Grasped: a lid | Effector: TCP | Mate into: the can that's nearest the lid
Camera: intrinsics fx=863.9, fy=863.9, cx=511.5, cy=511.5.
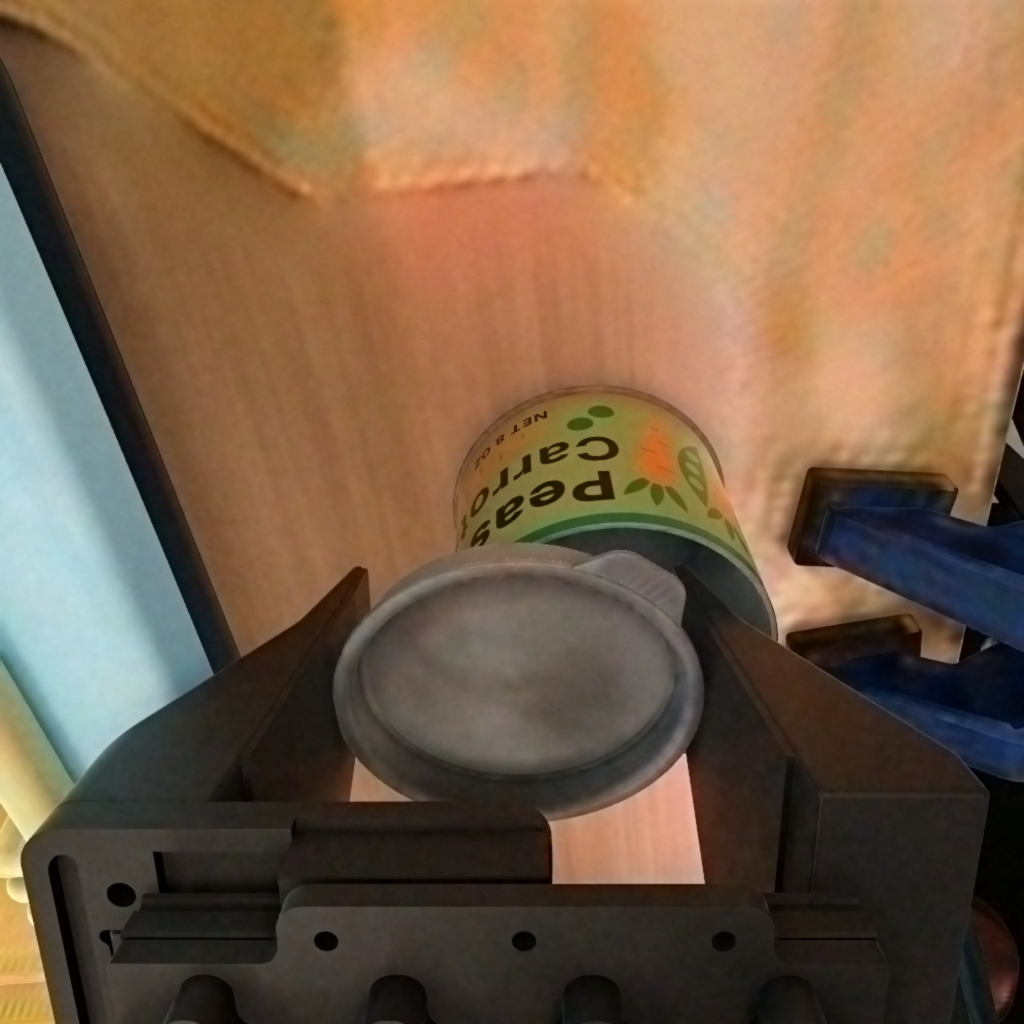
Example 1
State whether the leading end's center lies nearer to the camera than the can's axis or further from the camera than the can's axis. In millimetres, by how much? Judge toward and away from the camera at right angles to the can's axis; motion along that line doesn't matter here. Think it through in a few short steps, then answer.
Leading end at (518, 670), can at (611, 659)
Gap along the axis ≈ 5.9 mm
Pushed straight in, it lands at (517, 648)
Its miss has a component of 18.2 px nearer to the camera
Scale that way ≈ 3.9 px/mm
Offset = 18.2 / 3.9 = 4.7 mm
Final answer: 4.7 mm nearer
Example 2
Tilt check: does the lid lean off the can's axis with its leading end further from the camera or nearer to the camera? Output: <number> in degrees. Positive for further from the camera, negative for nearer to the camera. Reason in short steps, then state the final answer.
If it were straight, the lid would be seen about 43° from end-on
It's seen about 45° from end-on
Its back end leans 45 - 43 = 2° further from the camera, so its leading end points nearer to the camera
Final answer: -2
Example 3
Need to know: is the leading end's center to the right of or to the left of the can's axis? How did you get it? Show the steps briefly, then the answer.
Leading end at (518, 670), can at (611, 659)
Gap along the axis ≈ 5.9 mm
Pushed straight in, it lands at (517, 648)
Its miss has a component of 92.7 px to the left
Scale that way ≈ 5.22 px/mm
Offset = 92.7 / 5.22 = 17.8 mm
Final answer: left
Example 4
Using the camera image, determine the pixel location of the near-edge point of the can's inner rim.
(605, 528)
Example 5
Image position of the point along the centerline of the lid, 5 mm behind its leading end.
(518, 690)
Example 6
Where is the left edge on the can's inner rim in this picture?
(454, 672)
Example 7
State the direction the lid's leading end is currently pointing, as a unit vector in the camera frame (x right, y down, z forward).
[0.00, -0.57, 0.82]
